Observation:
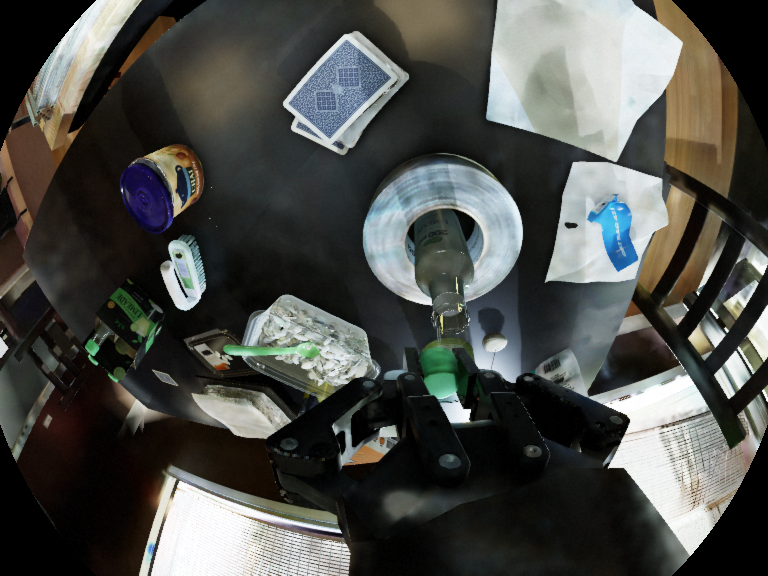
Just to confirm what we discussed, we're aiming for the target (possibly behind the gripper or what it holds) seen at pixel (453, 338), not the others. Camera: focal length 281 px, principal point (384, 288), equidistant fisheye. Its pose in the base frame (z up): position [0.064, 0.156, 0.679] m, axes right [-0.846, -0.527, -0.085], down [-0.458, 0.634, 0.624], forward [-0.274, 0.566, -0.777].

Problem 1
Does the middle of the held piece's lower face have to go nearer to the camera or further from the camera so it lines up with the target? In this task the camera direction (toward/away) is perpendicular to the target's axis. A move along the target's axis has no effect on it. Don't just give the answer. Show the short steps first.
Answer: Leading end at (434, 362), target at (453, 338)
Gap along the axis ≈ 14.9 mm
Pushed straight on, it lands at (433, 343)
Its miss has a component of 3.2 px further from the camera
Scale that way ≈ 1.04 px/mm
Offset = 3.2 / 1.04 = 3.1 mm
=> Nearer
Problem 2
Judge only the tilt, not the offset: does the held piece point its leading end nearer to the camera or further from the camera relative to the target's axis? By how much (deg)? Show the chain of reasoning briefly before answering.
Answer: Leading end at (434, 362)
10 mm back along its center line: (437, 374)
If it were straight, that would be at (435, 376)
The difference has a component of 1.4 px nearer to the camera
At about 0.96 px/mm, that's 1.4 / 0.96 = 1.5 mm
Its back end leans asin(1.5 / 10) = 9° that way, so its leading end points further from the camera
=> 9 degrees further
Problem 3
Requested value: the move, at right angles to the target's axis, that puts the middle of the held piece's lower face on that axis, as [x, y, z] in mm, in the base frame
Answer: [-6.8, -10.7, 0.0]
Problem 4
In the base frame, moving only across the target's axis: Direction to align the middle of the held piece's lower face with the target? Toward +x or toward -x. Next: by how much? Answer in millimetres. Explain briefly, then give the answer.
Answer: Move to the right ≈ 12.3 mm, along [-0.72, -0.69, 0.00]
Move further from the camera ≈ -3.1 mm, along [-0.69, 0.72, 0.00]
x: 12.3 × -0.72 + -3.1 × -0.69 = -6.7 mm
=> 6.7 mm -x
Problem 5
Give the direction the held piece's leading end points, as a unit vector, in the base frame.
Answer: [-0.02, 0.19, -0.98]
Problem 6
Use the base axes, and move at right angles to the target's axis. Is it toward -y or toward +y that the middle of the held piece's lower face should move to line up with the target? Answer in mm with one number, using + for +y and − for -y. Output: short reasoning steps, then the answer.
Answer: Move to the right ≈ 12.3 mm, along [-0.72, -0.69, 0.00]
Move further from the camera ≈ -3.1 mm, along [-0.69, 0.72, 0.00]
y: 12.3 × -0.69 + -3.1 × 0.72 = -10.7 mm
=> -10.7
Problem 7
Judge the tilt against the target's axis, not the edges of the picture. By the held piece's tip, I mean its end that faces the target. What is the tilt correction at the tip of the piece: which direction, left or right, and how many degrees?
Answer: Right, 6°
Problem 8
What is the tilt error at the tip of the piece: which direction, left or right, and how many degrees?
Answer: Left, 6°
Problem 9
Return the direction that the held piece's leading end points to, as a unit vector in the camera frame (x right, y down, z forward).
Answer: [0.01, -0.48, 0.88]
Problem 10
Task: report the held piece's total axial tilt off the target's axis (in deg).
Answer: 11
